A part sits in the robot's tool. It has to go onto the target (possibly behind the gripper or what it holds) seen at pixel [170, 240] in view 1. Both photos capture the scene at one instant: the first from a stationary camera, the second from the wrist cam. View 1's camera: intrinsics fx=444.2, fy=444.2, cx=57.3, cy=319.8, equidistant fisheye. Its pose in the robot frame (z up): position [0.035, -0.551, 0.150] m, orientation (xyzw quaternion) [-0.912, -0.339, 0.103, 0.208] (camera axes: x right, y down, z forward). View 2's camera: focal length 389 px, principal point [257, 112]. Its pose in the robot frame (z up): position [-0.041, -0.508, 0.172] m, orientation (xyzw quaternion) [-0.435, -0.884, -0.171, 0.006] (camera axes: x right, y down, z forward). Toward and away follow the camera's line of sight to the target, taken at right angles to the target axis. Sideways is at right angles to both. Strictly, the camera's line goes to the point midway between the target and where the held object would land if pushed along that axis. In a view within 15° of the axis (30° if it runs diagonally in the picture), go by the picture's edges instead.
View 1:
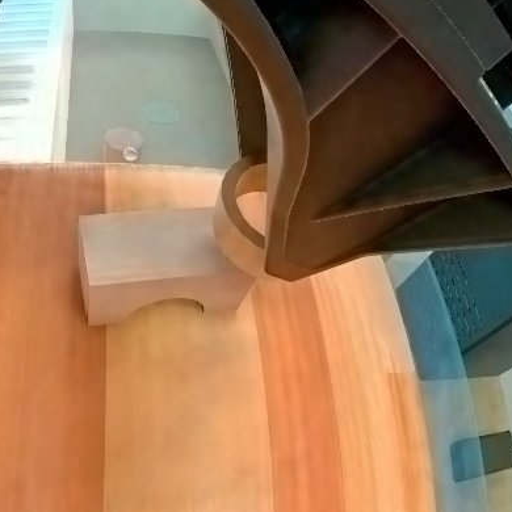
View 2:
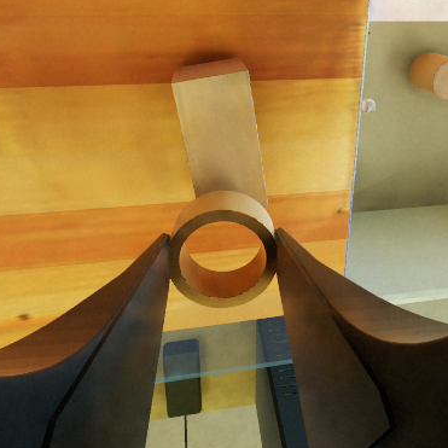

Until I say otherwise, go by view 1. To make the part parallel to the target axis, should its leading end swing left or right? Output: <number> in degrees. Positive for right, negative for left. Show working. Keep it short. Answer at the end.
Leading end at [269, 228]
10 mm back along its center line: [278, 211]
If it were straight, that would be at [279, 209]
The difference has a component of 0.6 px left
At about 3.14 px/mm, that's 0.6 / 3.14 = 0.2 mm
Its rear end leans asin(0.2 / 10) = 1° that way, so its leading end points right
Answer: -1

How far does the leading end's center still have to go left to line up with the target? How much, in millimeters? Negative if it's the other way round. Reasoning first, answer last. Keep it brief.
Leading end at [269, 228], target at [170, 240]
Gap along the axis ≈ 11.7 mm
Pushed straight on, it lands at [258, 249]
Its miss has a component of 84.8 px right
Scale that way ≈ 2.89 px/mm
Offset = 84.8 / 2.89 = 29.3 mm
Answer: 29.3
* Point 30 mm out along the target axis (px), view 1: [186, 178]
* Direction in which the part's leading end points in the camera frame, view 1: [0.12, 0.37, 0.92]
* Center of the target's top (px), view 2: [223, 149]
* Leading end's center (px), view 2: [223, 237]
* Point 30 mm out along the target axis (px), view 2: [230, 185]
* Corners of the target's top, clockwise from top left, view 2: [170, 82], [248, 69], [269, 207], [200, 222]
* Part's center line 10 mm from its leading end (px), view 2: [223, 252]
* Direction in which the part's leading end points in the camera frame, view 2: [-0.07, -0.24, 0.97]
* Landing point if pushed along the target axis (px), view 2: [221, 220]

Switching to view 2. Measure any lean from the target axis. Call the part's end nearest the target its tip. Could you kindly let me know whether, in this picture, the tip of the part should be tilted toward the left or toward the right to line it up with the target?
The tip should be tilted toward the left.

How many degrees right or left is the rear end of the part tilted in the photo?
5° left.
